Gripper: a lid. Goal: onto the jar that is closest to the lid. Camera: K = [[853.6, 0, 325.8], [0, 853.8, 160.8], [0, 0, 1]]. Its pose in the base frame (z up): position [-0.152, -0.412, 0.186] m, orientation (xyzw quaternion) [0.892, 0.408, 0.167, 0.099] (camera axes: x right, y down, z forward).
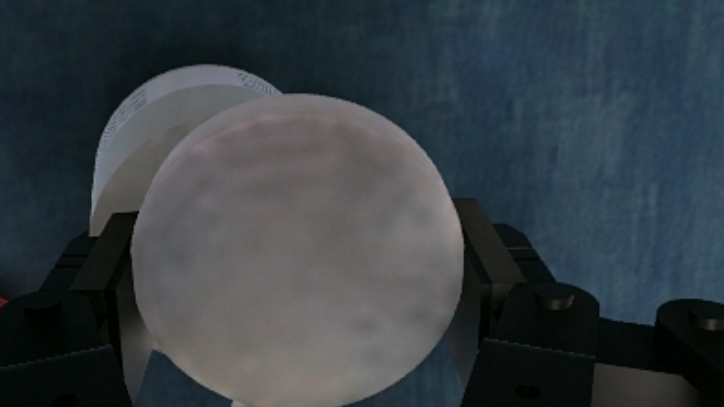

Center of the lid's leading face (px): (298, 244)
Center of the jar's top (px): (227, 245)
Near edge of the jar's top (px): (180, 123)
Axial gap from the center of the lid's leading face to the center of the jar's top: 13.1 mm
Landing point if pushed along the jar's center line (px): (284, 215)
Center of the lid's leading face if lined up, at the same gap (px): (236, 277)
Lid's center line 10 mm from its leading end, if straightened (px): (310, 270)

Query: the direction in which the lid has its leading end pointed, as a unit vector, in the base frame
[0.09, 0.16, -0.98]

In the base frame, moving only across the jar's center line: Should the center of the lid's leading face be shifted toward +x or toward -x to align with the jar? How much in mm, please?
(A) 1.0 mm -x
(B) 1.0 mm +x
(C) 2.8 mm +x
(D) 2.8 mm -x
D

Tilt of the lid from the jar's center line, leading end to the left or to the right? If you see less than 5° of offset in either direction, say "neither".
Right

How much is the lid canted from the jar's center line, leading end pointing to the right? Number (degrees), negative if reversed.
11

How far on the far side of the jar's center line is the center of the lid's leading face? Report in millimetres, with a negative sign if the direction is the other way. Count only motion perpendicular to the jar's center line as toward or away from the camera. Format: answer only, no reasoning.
-1.6

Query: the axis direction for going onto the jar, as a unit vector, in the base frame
[0.00, 0.00, -1.00]

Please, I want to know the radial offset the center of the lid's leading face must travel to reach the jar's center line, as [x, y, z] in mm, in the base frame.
[-2.8, -11.2, 0.0]

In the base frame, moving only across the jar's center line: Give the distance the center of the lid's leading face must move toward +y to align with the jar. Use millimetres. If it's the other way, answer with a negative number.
-11.2

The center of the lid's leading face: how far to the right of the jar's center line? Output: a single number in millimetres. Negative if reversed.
11.4

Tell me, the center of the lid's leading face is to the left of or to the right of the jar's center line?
Right
